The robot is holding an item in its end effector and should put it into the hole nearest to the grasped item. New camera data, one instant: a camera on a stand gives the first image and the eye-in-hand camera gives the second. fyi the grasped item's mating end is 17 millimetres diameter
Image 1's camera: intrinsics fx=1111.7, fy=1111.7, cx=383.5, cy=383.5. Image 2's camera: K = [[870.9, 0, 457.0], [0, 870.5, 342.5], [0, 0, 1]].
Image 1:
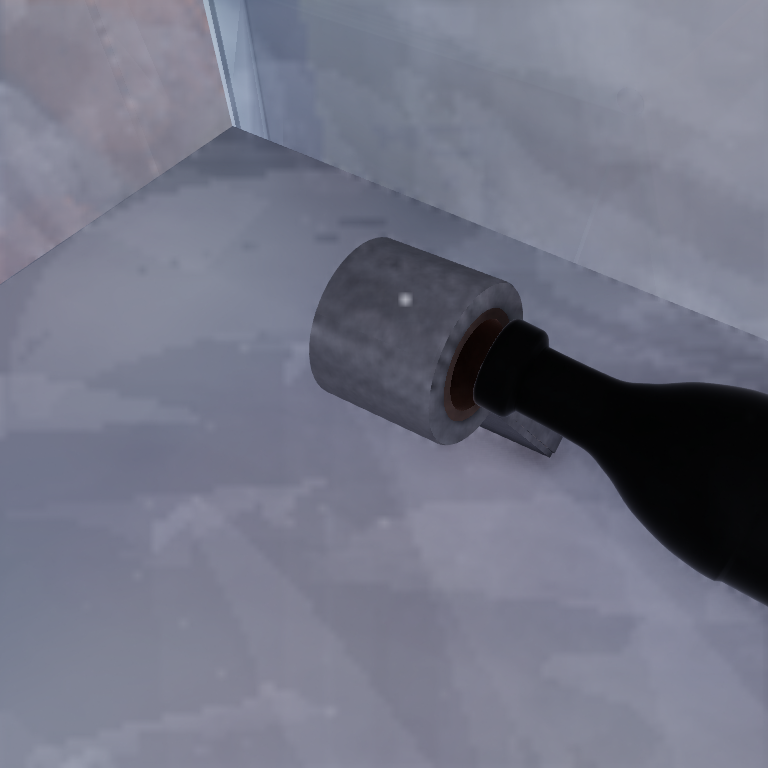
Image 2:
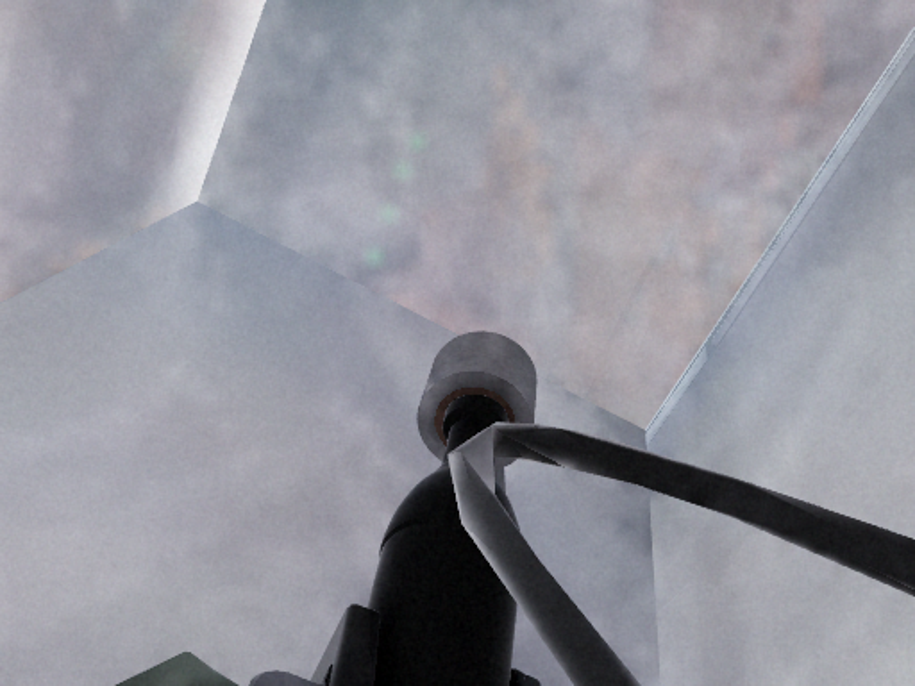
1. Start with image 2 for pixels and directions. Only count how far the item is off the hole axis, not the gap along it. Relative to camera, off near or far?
Near
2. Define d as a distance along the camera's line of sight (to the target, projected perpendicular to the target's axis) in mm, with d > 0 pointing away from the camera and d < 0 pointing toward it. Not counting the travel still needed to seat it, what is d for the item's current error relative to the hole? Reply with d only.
-4.5
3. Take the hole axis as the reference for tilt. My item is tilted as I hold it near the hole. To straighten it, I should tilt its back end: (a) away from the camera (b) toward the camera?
b
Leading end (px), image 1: (493,359)
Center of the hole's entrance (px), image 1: (477,365)
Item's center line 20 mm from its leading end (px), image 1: (595,411)
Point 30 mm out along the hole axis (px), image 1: (626,427)
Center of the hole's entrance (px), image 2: (474,423)
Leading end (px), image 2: (477,416)
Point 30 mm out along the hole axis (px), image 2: (462,483)
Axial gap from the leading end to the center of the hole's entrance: 4.2 mm
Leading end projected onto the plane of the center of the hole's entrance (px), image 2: (478,409)
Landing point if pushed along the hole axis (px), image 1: (473,351)
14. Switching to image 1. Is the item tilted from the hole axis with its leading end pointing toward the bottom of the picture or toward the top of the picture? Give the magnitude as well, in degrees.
5° up
